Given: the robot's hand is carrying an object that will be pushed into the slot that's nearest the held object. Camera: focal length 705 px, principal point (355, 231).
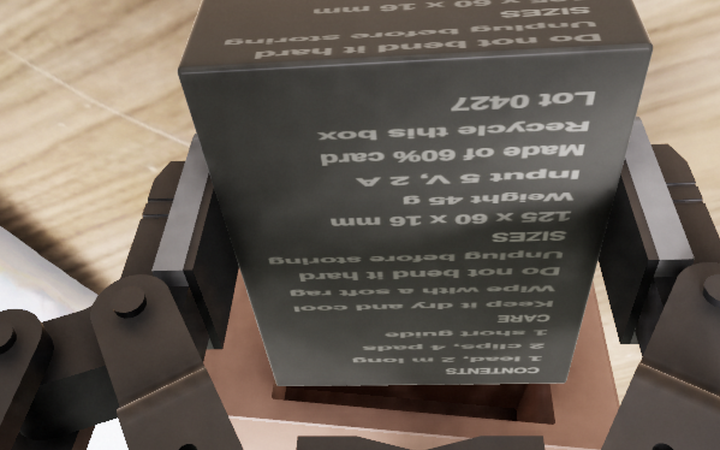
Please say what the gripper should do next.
Swing the object's back end 8 deg to the right and 3 deg further from the camera, pivoting on its leading end. Then slide it straight in.
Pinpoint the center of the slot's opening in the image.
(413, 370)
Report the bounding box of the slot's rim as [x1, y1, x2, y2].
[271, 320, 555, 424]
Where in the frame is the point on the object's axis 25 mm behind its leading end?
(415, 284)
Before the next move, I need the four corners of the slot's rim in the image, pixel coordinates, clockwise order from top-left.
(284, 320), (544, 344), (555, 424), (271, 398)
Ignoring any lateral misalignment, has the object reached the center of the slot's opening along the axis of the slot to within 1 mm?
No
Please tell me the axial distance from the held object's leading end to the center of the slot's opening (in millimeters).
10.2 mm
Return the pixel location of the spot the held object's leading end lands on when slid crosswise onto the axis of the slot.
(418, 347)
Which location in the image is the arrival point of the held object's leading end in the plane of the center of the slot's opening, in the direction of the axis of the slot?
(413, 368)
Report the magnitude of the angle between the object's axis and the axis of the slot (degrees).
8 deg
